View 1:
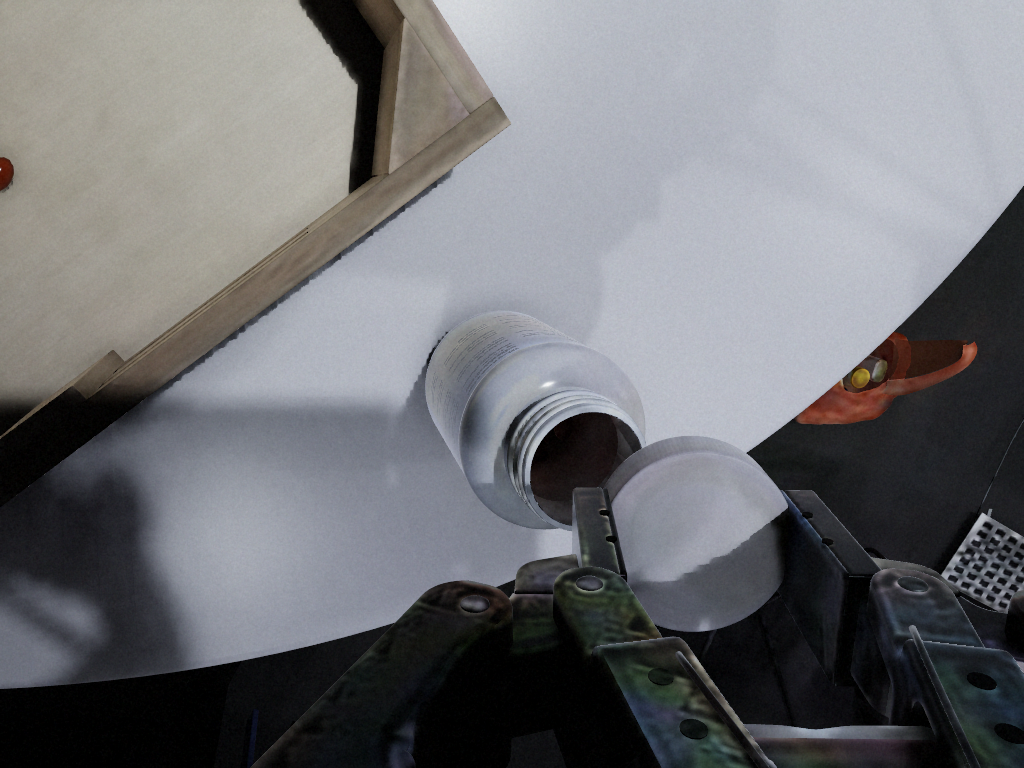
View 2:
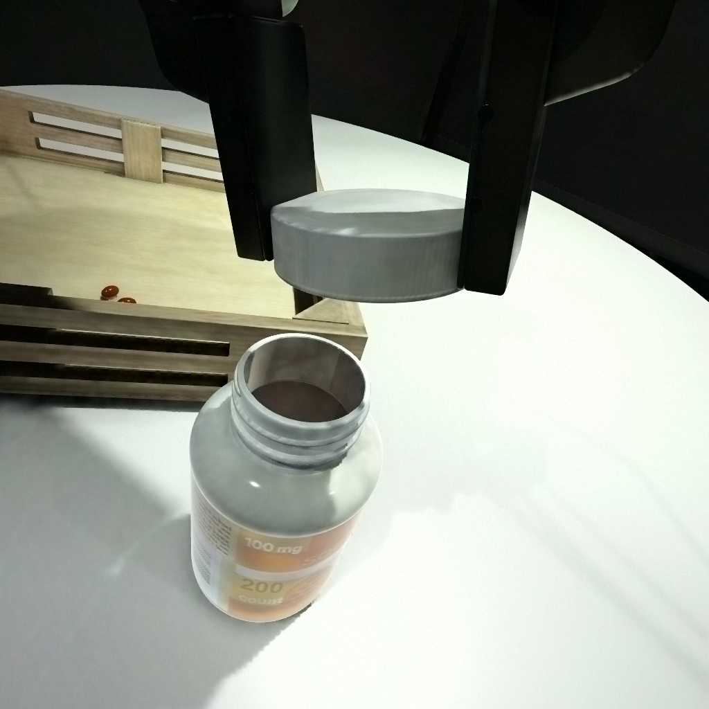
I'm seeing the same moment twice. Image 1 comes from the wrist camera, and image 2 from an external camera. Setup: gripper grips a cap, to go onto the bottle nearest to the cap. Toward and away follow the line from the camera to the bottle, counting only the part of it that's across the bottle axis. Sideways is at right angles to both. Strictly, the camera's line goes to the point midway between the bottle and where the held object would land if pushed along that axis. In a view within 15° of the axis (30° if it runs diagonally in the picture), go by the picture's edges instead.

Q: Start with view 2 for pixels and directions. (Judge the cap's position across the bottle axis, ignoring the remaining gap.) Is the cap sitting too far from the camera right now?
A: No
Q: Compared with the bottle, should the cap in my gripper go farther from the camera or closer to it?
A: It should go farther from the camera.
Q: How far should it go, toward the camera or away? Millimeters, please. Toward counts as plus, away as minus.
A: -2.7 mm
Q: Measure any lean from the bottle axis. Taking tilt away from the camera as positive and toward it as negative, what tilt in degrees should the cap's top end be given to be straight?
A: -7°
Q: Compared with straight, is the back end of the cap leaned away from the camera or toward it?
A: Away from the camera
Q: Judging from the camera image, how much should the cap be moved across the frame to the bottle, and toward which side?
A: 8.4 mm toward the left
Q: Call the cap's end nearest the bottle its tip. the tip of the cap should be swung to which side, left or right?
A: left
